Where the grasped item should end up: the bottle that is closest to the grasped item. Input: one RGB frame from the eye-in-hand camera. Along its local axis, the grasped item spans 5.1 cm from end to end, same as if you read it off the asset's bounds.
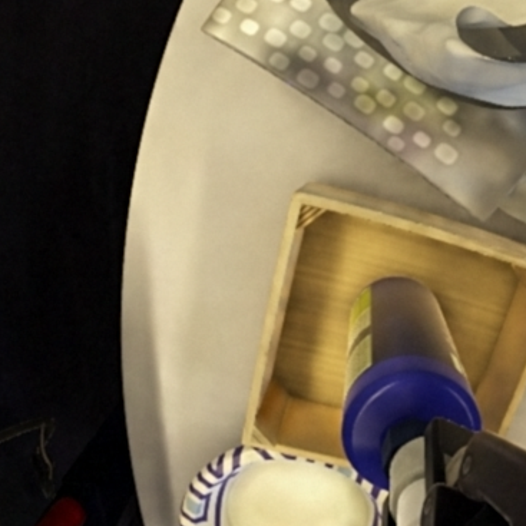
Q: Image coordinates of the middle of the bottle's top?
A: (416, 467)

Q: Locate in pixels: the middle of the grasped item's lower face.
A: (433, 471)

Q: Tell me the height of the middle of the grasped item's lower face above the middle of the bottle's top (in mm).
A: 3

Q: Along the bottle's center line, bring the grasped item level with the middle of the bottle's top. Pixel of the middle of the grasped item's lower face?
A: (432, 465)

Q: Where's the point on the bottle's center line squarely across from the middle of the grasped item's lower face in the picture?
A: (417, 473)

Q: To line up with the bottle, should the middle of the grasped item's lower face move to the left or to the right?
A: left

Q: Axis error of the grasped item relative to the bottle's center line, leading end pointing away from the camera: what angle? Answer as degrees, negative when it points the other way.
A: -3
